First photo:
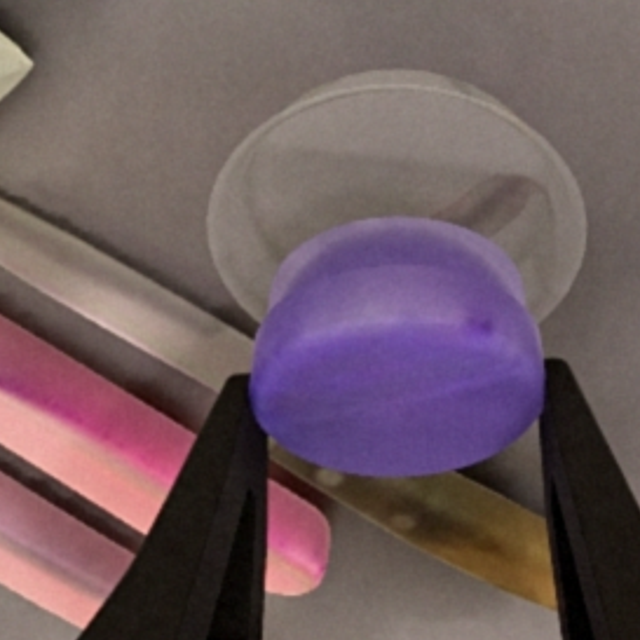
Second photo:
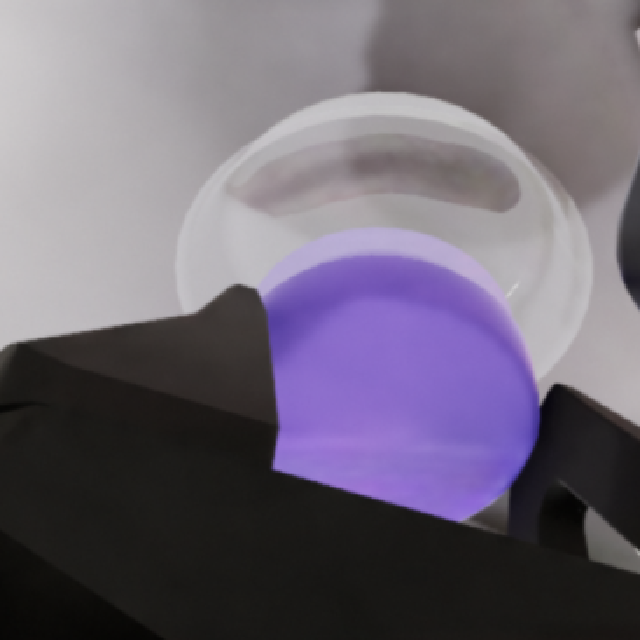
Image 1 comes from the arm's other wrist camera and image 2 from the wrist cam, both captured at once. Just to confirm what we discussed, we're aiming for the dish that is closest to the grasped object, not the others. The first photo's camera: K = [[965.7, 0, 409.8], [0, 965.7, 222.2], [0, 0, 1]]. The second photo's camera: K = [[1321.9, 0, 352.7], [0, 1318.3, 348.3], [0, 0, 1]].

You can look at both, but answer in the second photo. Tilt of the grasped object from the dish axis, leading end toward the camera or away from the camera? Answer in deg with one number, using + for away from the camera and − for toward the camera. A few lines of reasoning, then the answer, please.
Leading end at (378, 345)
10 mm back along its center line: (378, 388)
If it were straight, that would be at (377, 395)
The difference has a component of 6.6 px toward the camera
At about 5.55 px/mm, that's 6.6 / 5.55 = 1.2 mm
Its back end leans asin(1.2 / 10) = 7° that way, so its leading end points away from the camera
Answer: 7

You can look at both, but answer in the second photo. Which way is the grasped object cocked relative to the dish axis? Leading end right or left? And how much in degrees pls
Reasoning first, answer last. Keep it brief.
Leading end at (378, 345)
10 mm back along its center line: (378, 388)
If it were straight, that would be at (377, 395)
The difference has a component of 1.3 px right
At about 7.62 px/mm, that's 1.3 / 7.62 = 0.2 mm
Its back end leans asin(0.2 / 10) = 1° that way, so its leading end points left
Answer: Left, 1°
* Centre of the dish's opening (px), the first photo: (397, 243)
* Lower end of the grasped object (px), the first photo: (397, 301)
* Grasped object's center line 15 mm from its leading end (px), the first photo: (398, 387)
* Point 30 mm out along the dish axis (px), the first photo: (392, 390)
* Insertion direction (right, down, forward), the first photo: [0.01, -0.65, 0.76]
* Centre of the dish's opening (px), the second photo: (382, 284)
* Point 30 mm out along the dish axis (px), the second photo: (379, 430)
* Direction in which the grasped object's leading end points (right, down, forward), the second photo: [0.01, -0.57, 0.82]
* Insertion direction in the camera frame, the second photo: [0.03, -0.66, 0.75]
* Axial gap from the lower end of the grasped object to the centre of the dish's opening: 13.2 mm
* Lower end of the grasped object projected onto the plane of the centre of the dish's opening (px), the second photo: (380, 285)
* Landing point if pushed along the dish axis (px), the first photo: (398, 242)
